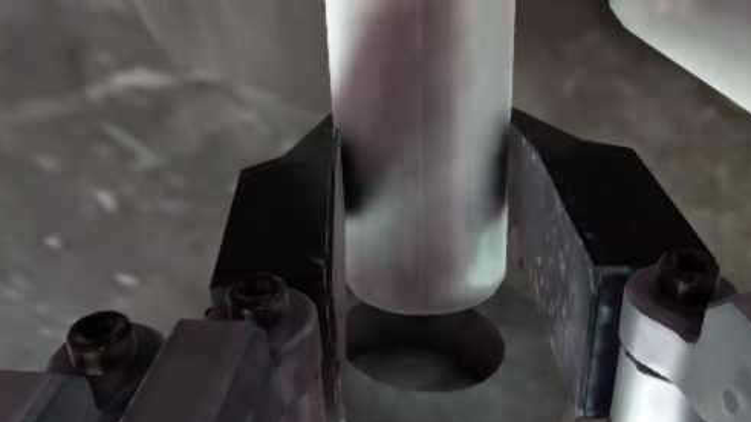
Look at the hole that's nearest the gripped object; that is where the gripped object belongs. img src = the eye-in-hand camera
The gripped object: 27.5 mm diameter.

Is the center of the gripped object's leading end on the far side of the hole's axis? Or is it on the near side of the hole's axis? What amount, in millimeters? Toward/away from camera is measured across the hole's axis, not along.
far side, 6.4 mm
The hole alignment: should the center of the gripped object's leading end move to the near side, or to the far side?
near side
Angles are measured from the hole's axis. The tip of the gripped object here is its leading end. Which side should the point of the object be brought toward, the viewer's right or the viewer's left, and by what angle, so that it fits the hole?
The viewer's left, 7°
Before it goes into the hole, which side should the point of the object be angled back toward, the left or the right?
It should be angled back toward the left.
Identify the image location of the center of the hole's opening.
(420,337)
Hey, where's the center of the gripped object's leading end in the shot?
(423,274)
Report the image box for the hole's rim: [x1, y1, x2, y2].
[335, 293, 504, 392]
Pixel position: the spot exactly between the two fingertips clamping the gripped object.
(417,124)
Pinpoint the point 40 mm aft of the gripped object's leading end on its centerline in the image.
(420,39)
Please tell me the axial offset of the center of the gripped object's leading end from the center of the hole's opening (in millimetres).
8.5 mm
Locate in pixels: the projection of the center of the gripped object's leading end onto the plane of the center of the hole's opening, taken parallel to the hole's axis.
(418,316)
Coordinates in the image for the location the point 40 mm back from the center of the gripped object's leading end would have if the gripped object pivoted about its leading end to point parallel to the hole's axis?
(451,41)
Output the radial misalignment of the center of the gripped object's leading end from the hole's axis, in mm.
6.4 mm
